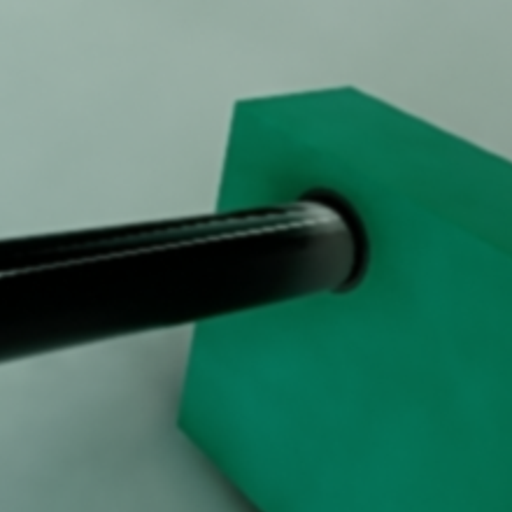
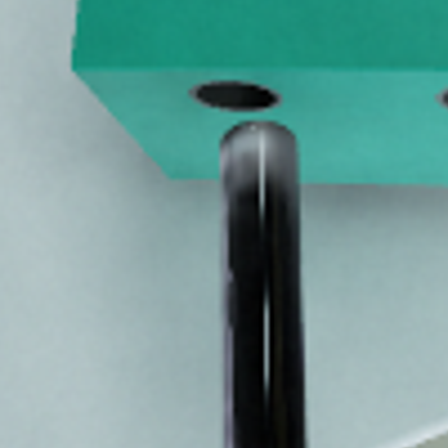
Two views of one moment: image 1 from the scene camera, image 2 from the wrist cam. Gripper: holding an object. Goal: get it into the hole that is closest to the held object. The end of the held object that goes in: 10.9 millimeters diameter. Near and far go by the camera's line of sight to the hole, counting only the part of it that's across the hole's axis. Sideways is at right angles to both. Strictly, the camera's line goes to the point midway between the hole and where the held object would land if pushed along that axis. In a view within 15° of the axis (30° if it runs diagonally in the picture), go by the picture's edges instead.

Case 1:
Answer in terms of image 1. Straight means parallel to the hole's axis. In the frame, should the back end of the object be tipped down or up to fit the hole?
down

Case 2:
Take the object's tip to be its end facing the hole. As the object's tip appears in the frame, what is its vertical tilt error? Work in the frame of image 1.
Tip tilted down

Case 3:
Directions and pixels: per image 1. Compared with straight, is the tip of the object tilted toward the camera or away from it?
The tip is tilted 10° away from the camera.

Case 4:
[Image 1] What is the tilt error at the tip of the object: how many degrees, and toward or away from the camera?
10° away from the camera

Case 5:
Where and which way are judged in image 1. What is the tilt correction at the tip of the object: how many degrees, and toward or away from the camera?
10° toward the camera

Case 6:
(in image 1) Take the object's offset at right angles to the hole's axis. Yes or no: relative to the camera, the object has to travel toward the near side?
No

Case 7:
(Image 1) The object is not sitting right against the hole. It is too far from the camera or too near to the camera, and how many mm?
Too near to the camera, by 5 mm.

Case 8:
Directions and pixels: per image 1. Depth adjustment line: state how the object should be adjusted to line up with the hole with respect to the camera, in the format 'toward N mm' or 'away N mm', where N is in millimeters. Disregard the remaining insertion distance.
away 5 mm
